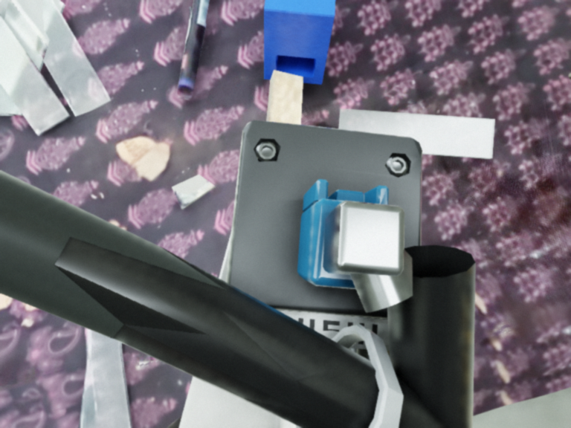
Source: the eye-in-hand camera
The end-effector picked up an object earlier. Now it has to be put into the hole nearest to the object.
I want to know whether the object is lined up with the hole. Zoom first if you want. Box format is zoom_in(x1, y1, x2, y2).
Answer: zoom_in(230, 50, 330, 150)
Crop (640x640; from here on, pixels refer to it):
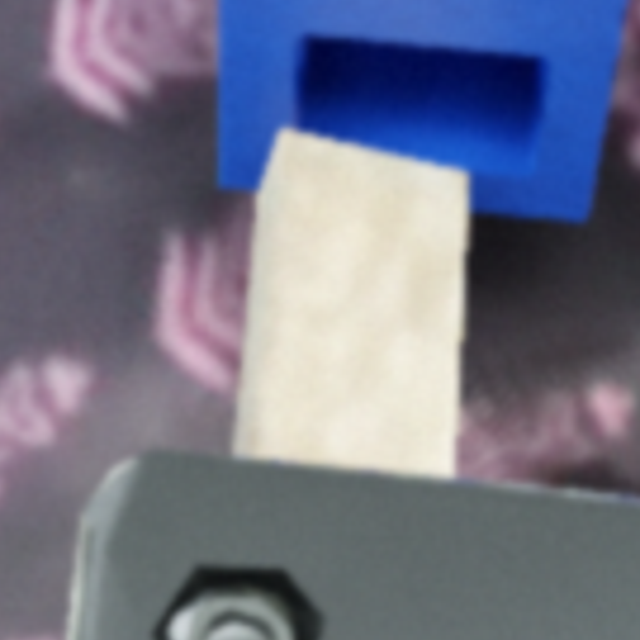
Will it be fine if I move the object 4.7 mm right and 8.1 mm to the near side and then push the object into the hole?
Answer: Not yet. Roll the object 12.1° counterclockwise, as seen from its back end. Then make that move, and guide it straight in.
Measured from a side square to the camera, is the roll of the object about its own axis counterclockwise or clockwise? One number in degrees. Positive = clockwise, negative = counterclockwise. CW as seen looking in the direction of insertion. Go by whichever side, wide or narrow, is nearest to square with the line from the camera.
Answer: 12.0
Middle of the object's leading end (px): (362, 185)
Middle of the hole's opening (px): (418, 107)
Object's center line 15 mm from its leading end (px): (354, 303)
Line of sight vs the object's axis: 47.0°
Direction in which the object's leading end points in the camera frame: [0.06, -0.91, 0.42]
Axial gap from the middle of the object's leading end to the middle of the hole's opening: 2.9 mm
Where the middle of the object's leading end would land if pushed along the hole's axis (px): (365, 162)
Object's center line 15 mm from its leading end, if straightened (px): (350, 305)
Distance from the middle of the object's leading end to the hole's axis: 9.4 mm
